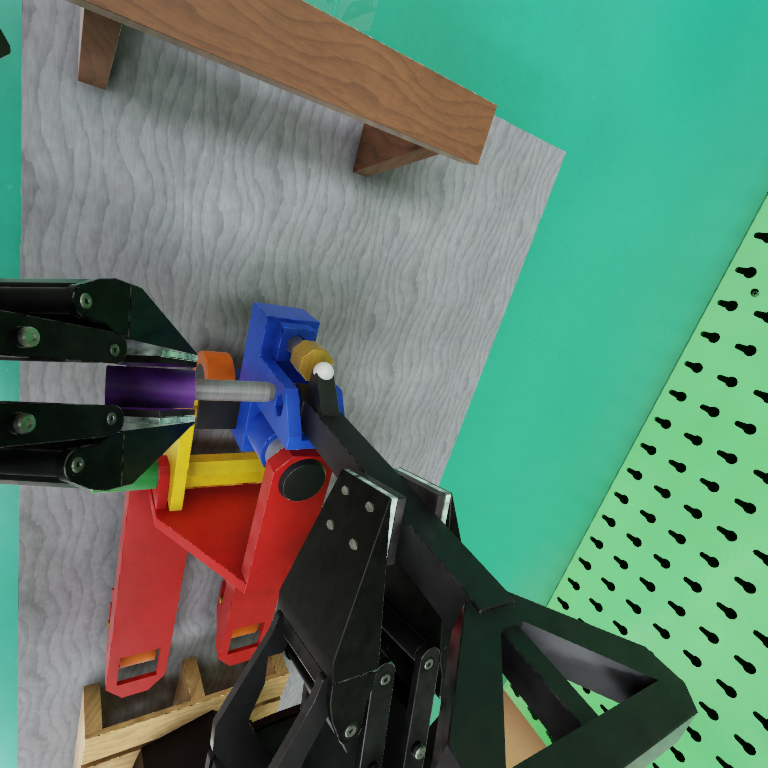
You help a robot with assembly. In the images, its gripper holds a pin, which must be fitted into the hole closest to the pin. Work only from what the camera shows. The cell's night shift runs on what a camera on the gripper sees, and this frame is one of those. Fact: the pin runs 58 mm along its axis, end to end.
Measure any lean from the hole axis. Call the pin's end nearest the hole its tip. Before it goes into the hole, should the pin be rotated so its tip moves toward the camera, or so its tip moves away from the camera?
It should be rotated so its tip moves away from the camera.
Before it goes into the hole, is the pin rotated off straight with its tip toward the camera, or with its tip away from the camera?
It's rotated with its tip toward the camera.
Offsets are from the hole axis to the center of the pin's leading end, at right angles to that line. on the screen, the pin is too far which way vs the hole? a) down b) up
b
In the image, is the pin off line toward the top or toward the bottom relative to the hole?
Toward the top
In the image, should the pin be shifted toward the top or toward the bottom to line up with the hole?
Toward the bottom
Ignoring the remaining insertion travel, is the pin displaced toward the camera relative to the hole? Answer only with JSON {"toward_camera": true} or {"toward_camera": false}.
{"toward_camera": true}
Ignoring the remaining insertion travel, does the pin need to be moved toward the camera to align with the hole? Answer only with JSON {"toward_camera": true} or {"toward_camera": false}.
{"toward_camera": false}
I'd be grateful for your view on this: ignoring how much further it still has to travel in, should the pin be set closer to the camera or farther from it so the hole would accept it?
farther
